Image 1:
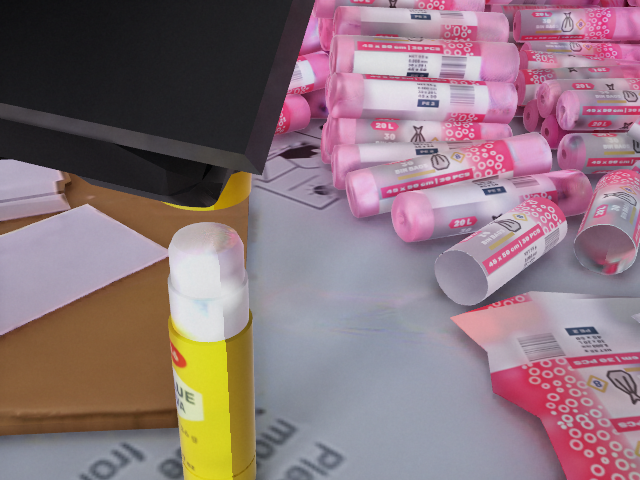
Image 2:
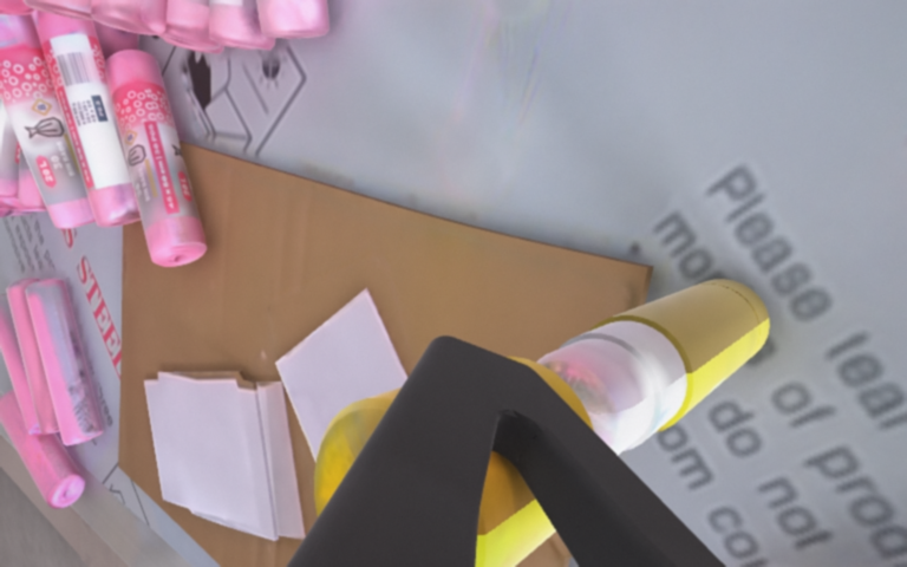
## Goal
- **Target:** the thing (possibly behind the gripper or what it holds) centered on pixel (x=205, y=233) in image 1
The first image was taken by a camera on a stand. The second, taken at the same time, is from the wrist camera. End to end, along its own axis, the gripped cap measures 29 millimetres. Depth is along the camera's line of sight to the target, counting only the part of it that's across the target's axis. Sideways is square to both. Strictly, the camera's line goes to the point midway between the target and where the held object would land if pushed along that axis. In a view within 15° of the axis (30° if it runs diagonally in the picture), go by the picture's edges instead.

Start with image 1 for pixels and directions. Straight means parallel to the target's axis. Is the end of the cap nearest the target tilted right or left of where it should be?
left
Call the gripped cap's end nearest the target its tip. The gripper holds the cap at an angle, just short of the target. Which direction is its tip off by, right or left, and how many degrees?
Left, 3 degrees
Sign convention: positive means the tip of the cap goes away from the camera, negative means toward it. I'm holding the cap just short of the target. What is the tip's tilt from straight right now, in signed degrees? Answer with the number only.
2
